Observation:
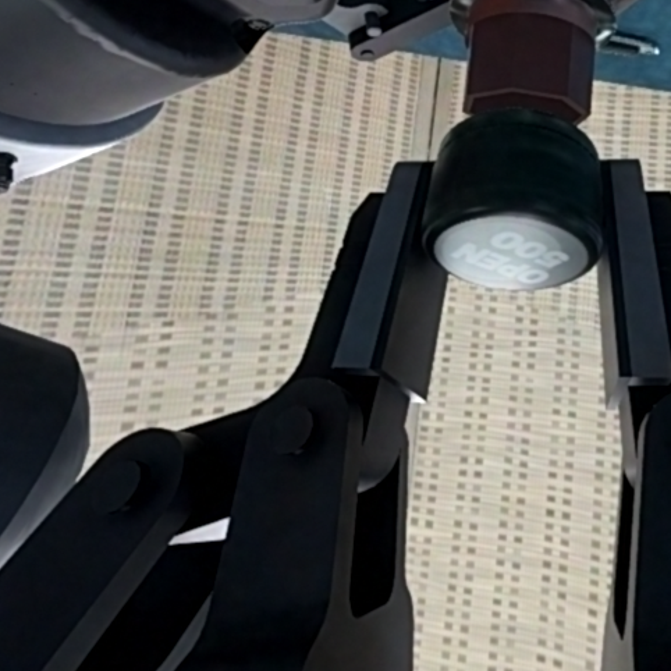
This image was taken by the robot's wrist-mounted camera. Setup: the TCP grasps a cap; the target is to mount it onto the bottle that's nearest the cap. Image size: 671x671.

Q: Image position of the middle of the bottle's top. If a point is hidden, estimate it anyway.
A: [525, 113]

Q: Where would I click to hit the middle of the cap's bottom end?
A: [518, 166]

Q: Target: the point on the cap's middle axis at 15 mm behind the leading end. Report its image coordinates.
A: [513, 236]

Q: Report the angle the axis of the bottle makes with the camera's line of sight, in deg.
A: 71°

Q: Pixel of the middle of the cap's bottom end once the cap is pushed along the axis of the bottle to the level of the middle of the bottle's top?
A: [523, 113]

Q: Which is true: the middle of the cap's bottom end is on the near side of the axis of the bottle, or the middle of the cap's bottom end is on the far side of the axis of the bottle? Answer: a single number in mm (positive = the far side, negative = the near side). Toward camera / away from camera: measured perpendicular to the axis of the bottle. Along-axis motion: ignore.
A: -0.2

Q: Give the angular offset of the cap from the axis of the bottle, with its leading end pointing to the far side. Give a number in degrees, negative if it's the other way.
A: +27

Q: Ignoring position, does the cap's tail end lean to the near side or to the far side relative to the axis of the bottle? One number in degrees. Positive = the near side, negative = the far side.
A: +27
